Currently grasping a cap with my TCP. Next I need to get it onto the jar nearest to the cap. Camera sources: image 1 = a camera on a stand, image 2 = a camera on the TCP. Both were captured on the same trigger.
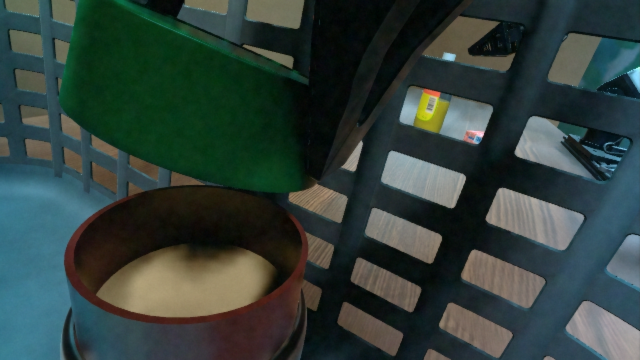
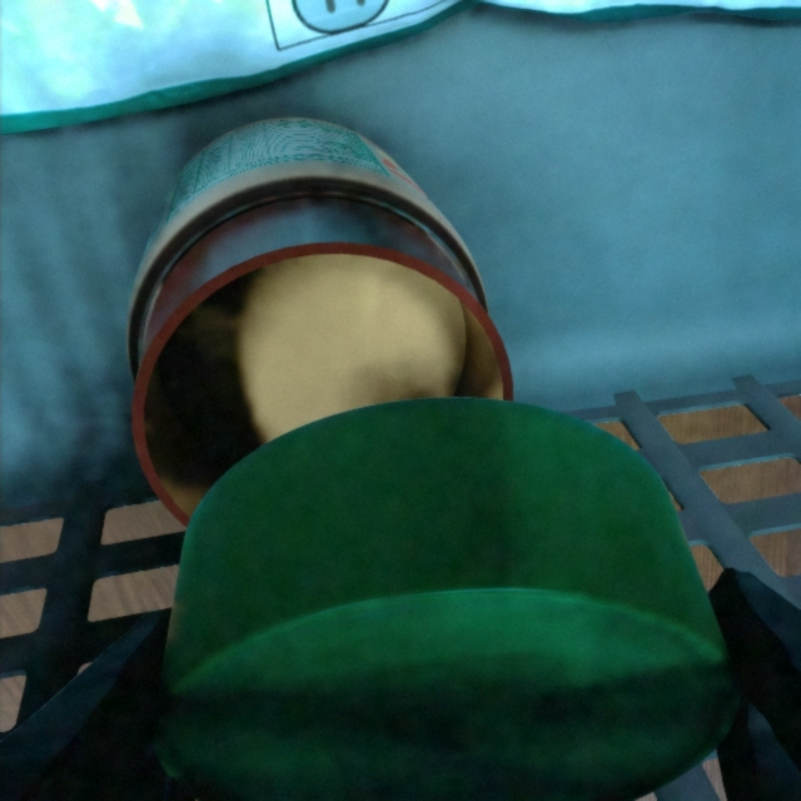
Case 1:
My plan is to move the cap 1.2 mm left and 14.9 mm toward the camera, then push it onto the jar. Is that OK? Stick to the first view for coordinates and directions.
No. Tilt the cap's tail end 15° left and 2° toward the camera, pivoting on its leading end. Then make that move, and guide it straight on.
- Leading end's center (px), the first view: x=208, y=132
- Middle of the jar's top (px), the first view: x=200, y=234
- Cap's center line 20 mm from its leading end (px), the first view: x=231, y=62
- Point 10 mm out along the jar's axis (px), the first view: x=201, y=202
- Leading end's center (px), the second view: x=430, y=573
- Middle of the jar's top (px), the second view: x=331, y=425
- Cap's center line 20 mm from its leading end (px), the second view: x=444, y=716
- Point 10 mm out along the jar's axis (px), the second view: x=339, y=462
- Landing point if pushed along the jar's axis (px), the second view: x=398, y=472
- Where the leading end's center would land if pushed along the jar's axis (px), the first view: x=205, y=206
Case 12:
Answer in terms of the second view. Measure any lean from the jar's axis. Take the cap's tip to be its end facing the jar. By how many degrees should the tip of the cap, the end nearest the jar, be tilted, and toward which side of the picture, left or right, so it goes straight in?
10° to the left
